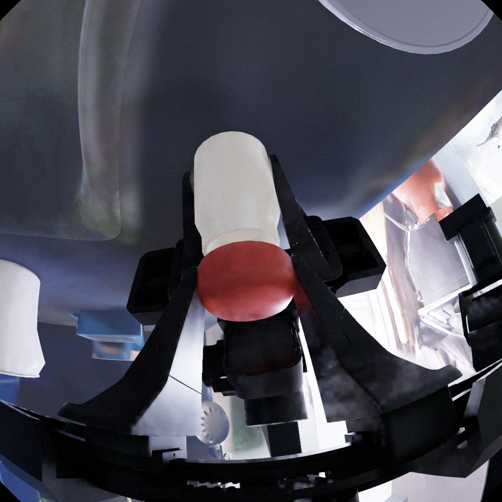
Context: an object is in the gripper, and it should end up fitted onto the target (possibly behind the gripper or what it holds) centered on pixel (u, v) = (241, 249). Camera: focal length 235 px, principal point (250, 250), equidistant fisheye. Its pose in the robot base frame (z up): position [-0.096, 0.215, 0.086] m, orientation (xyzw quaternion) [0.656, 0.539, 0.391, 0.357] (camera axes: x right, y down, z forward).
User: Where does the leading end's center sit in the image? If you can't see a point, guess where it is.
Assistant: (245, 271)

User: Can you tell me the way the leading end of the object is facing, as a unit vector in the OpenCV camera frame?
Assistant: [-0.10, -0.78, 0.62]

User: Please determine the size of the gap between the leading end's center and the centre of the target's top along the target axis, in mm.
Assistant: 8

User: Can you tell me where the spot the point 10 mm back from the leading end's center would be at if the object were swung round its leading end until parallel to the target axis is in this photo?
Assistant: (248, 293)

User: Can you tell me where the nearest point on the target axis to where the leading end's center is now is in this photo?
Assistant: (243, 266)

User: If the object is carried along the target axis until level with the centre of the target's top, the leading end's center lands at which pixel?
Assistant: (243, 255)

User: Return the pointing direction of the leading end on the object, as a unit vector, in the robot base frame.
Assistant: [0.21, 0.00, -0.98]

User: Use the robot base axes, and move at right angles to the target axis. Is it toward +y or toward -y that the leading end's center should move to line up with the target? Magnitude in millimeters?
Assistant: 0 mm

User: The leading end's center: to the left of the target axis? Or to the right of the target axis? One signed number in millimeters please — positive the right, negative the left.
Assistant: 0

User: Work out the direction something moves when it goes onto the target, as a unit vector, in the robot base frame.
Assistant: [0.00, 0.00, -1.00]

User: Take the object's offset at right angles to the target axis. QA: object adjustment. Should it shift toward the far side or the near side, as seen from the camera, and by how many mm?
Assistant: Near side, 7 mm

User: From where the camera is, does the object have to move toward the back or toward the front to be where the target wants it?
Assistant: front

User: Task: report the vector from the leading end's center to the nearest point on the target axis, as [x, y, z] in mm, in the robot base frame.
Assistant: [-6.7, 0.1, 0.0]

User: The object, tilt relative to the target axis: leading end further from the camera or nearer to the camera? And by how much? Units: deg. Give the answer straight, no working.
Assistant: 12° further

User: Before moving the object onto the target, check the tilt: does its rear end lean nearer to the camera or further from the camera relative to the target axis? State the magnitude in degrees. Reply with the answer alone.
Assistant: 12° nearer

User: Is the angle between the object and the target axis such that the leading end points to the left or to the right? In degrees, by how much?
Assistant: 1° right

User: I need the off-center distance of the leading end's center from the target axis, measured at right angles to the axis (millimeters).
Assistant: 7
